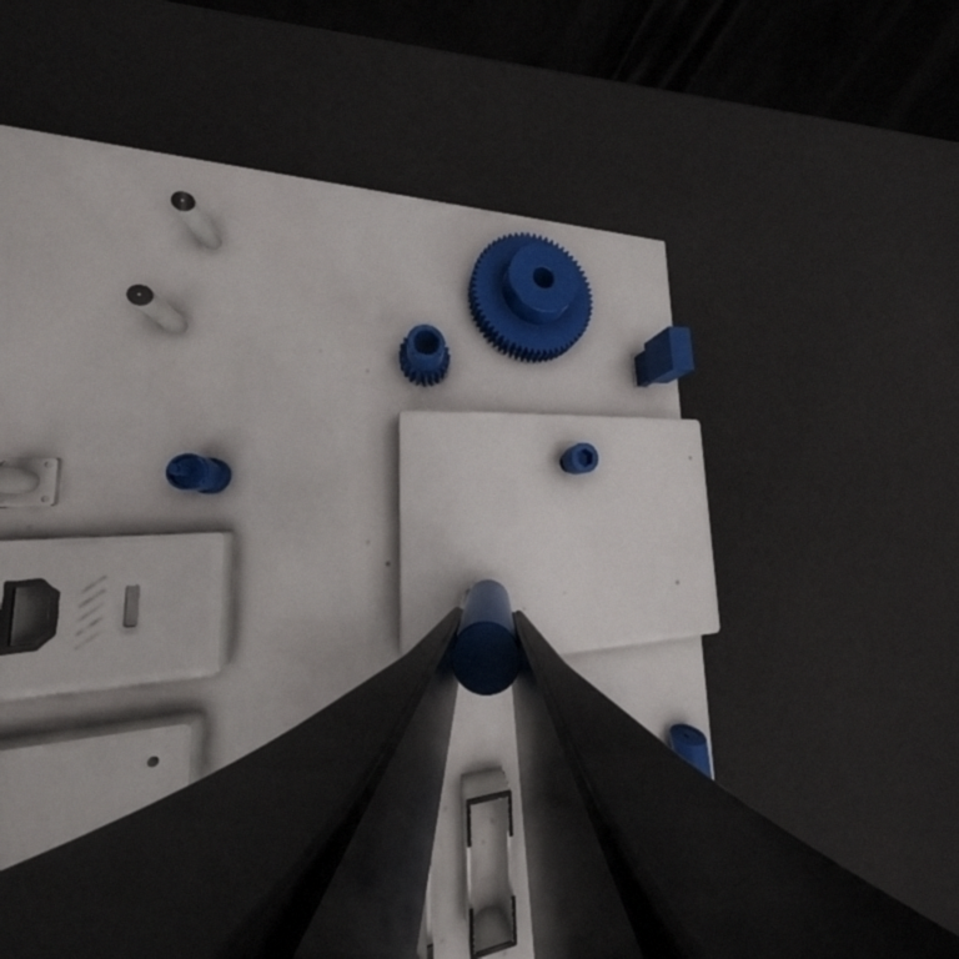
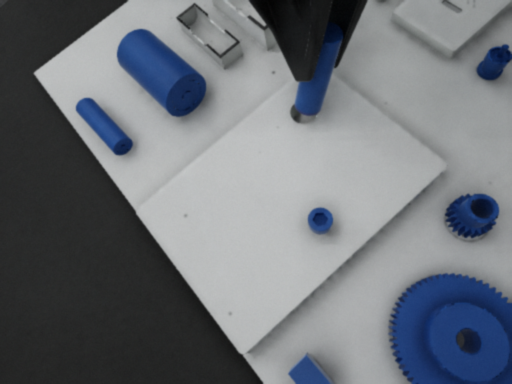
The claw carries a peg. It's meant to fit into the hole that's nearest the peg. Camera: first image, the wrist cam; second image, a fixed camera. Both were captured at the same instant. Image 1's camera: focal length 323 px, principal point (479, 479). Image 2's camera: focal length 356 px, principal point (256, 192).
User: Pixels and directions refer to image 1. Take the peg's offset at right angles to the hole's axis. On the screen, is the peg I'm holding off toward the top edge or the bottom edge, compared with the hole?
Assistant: top

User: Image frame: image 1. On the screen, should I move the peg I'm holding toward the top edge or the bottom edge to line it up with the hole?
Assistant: bottom

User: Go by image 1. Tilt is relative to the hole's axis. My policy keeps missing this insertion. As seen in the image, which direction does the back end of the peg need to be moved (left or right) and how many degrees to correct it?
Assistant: Right, 14.5 degrees

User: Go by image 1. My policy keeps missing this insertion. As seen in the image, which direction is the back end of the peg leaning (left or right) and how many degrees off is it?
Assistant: Left, 14.5 degrees
